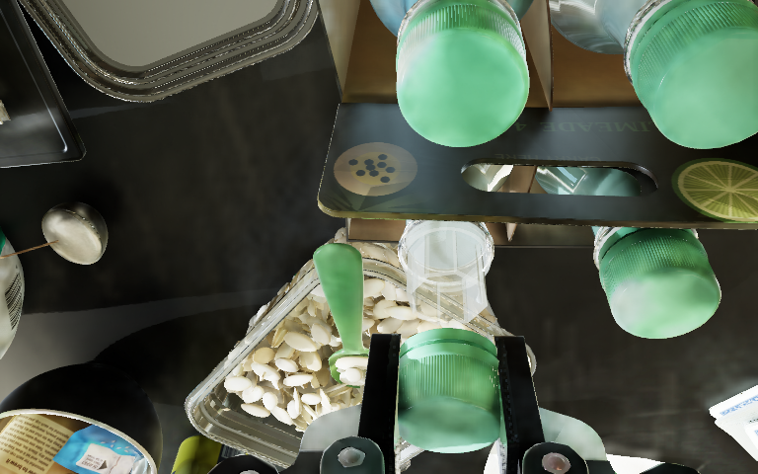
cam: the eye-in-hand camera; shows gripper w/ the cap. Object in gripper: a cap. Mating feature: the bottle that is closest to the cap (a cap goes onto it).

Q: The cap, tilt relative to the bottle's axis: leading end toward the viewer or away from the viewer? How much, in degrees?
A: toward, 4.6°
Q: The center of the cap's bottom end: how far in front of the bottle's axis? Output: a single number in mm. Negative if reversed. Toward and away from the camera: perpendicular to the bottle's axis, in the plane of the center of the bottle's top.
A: -7.1
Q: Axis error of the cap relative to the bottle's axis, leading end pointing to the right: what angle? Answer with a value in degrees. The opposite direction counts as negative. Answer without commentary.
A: +0.5
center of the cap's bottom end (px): [448, 357]
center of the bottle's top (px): [447, 299]
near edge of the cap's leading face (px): [447, 327]
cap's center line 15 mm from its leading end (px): [449, 413]
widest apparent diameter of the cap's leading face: 102 px
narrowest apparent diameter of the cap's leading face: 57 px
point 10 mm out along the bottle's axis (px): [447, 329]
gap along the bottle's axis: 12.8 mm
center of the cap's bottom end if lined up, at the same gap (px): [448, 338]
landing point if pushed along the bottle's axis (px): [446, 318]
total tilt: 4.6°
